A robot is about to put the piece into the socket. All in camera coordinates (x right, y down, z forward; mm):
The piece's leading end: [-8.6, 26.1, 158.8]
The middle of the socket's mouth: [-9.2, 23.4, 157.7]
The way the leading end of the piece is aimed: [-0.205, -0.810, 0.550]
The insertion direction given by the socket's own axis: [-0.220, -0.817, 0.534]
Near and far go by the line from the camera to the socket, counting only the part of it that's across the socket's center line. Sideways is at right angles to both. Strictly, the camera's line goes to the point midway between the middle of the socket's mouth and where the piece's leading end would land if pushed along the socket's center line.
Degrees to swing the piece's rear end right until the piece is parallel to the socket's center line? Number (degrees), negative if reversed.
1
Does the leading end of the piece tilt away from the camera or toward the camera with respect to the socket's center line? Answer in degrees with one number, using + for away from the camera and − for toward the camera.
1
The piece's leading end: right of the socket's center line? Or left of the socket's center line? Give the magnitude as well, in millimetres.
0.1 mm right
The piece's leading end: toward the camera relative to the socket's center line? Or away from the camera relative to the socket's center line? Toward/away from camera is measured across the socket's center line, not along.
Away
